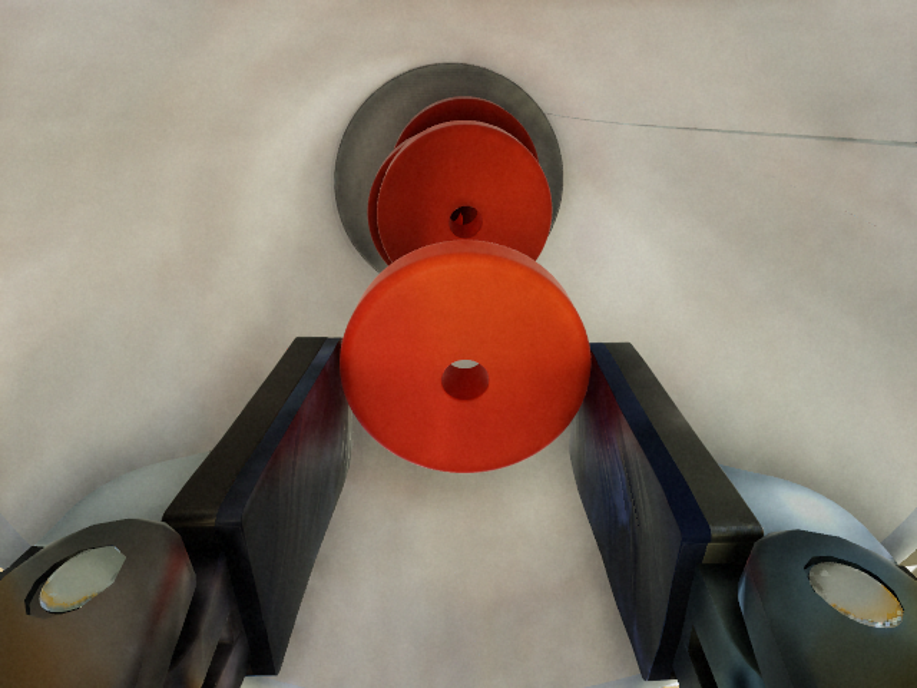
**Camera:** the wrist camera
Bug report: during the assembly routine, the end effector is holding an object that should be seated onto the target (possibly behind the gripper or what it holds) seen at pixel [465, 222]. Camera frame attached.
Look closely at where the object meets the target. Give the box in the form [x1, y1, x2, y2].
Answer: [170, 80, 640, 550]
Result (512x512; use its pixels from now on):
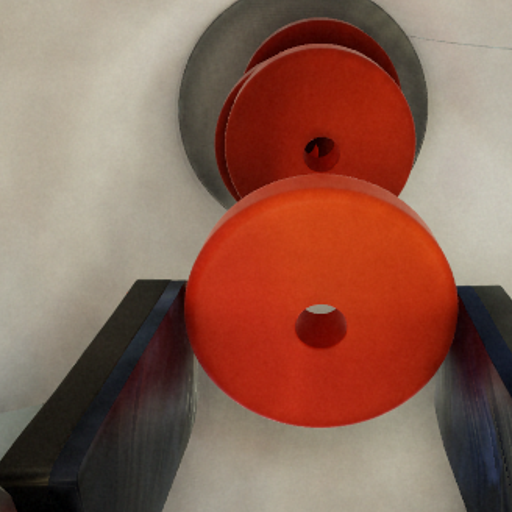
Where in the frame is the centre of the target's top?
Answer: x=321, y=155
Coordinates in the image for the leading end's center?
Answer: x=320, y=293
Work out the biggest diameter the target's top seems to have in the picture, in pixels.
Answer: 193 px
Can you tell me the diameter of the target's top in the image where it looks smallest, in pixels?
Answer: 187 px
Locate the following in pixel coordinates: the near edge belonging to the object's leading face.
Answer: x=299, y=172
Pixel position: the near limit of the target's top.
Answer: x=306, y=51
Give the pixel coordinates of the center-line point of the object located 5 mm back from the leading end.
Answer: x=320, y=309
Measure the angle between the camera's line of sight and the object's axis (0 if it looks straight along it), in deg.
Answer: 28°
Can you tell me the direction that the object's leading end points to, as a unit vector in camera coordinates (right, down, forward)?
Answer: [0.00, -0.45, 0.89]
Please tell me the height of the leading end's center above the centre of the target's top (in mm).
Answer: 31.6 mm
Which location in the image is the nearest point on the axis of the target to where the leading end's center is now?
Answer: x=336, y=224
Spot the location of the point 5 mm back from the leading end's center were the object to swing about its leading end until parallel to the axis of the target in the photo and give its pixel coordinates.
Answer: x=322, y=311
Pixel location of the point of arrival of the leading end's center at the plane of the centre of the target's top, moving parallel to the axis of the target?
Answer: x=310, y=210
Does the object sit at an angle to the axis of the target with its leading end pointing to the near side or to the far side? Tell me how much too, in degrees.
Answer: far side, 5°
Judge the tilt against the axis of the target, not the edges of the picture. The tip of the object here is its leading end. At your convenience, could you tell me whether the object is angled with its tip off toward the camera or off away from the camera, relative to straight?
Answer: Away
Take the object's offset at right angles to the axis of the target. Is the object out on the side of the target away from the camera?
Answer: Yes
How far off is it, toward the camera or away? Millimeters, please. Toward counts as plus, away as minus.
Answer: -10.8 mm
